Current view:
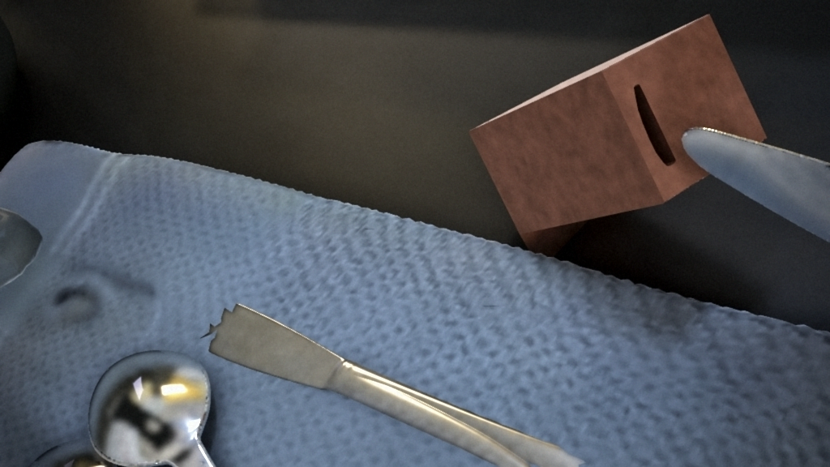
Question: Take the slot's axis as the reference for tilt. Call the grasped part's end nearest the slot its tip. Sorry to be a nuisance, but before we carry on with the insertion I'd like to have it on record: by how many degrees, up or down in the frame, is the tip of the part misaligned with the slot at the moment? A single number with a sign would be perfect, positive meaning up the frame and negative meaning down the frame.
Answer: +31°

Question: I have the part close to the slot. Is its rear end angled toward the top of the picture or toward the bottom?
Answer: Bottom

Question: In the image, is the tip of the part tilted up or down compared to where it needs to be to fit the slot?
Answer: up

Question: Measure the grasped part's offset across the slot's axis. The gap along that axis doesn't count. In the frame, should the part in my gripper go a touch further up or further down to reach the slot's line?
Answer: up

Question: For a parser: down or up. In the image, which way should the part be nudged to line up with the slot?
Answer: up

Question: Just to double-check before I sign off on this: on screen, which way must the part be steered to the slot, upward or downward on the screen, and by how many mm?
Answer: Upward, 4.3 mm
